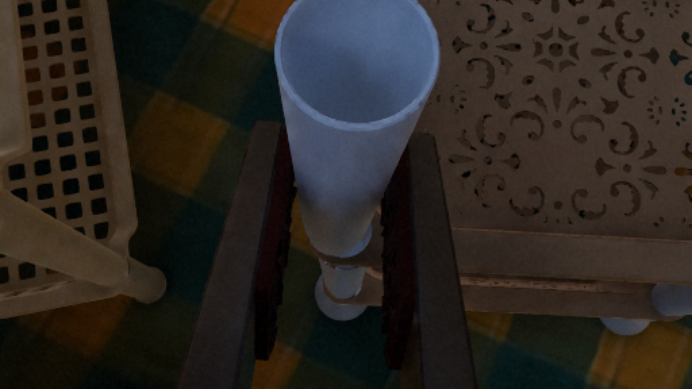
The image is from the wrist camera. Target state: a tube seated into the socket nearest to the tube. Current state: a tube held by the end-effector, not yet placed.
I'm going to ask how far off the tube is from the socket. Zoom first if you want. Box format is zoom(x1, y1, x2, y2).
zoom(250, 150, 390, 290)
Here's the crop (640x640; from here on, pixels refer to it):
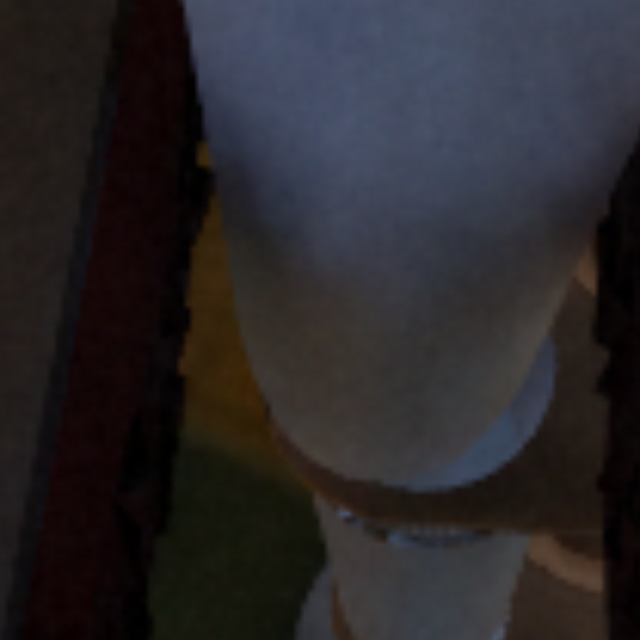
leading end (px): (383, 360)
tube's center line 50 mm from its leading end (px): (407, 185)
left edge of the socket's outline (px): (291, 359)
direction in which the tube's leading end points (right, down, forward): [-0.04, 0.21, 0.98]
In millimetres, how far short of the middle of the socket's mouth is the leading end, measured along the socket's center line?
Can't tell exactly from nearly end-on: about 0 to 12 mm. A look from the side would help.
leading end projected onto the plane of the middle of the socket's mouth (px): (383, 367)
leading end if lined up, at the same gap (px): (425, 352)
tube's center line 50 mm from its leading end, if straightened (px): (388, 159)
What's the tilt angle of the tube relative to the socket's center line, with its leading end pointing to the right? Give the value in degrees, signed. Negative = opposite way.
-1.0
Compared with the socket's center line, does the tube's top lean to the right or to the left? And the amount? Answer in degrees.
right, 1.0°
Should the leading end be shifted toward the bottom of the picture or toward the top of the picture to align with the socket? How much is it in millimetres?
up, 0.5 mm
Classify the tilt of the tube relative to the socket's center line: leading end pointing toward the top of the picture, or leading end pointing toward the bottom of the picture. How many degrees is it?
up, 1.4°
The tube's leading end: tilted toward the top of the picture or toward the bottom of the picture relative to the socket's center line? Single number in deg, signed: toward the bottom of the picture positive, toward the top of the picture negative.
-1.4
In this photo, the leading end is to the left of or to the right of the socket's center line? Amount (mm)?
left, 2.6 mm
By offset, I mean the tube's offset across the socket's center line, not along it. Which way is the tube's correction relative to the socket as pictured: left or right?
Right
